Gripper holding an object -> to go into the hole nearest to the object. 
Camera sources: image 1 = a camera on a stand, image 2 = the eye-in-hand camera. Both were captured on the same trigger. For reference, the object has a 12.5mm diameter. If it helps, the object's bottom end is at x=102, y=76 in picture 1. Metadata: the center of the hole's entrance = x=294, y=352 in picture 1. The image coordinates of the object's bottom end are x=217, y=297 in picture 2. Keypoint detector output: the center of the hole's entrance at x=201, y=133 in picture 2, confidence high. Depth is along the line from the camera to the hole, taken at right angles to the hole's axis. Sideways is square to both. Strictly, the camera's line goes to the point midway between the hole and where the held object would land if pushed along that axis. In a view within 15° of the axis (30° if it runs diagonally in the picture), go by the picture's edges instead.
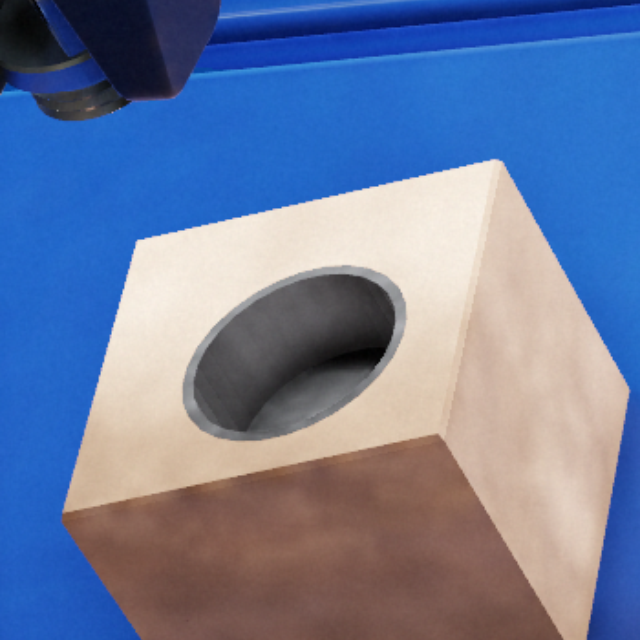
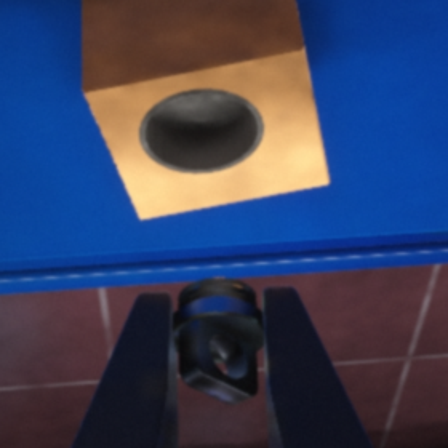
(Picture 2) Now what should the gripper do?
Tilt the object's tail end 3 deg to the right, pivoting on its leading end. Move the object 1.9 mm away from the viewer. Then guide it straight in.
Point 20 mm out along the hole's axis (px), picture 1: x=177, y=163
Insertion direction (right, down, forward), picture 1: [0.32, 0.67, 0.67]
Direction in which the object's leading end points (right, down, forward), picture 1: [0.26, 0.68, 0.69]
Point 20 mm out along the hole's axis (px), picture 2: x=211, y=240
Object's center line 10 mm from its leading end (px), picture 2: x=218, y=365
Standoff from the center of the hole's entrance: 30.6 mm
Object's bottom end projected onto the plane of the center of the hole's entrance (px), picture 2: x=201, y=124
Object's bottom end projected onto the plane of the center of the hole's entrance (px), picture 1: x=285, y=370
